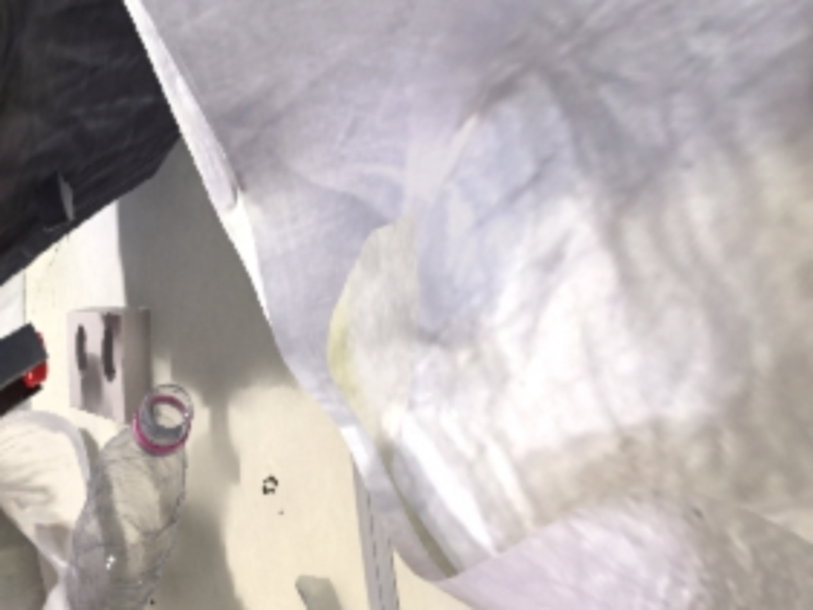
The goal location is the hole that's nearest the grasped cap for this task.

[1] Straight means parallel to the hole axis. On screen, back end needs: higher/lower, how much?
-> Higher, 6°
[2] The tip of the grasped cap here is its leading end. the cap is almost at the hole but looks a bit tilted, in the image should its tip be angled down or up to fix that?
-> its tip should be angled down.
